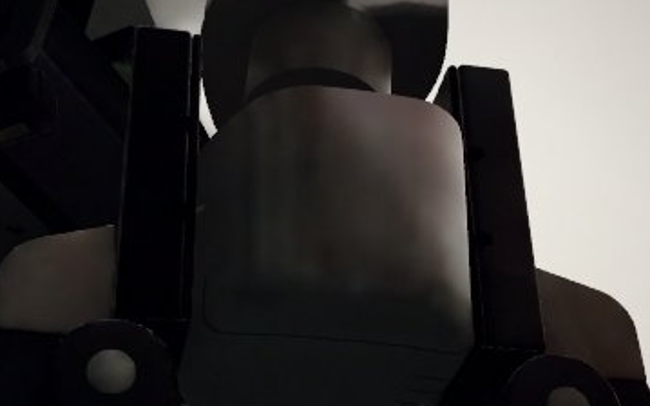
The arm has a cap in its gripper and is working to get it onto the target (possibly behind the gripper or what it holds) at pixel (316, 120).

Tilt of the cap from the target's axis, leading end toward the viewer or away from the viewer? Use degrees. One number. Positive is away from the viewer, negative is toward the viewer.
-10
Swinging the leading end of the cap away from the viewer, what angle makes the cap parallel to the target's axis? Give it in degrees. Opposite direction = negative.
10
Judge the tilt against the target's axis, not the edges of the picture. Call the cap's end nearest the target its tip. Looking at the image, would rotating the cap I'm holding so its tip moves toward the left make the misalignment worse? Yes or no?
Yes
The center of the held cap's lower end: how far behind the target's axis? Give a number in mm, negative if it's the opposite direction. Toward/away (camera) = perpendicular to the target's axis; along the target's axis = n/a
-3
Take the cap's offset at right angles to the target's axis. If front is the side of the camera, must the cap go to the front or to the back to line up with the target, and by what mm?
To the back, 3 mm.
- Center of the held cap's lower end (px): (317, 196)
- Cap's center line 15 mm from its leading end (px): (317, 319)
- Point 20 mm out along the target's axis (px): (307, 252)
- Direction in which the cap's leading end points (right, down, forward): [0.00, -0.88, 0.48]
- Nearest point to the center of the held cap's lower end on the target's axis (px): (310, 211)
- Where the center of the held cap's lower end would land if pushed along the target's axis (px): (323, 105)
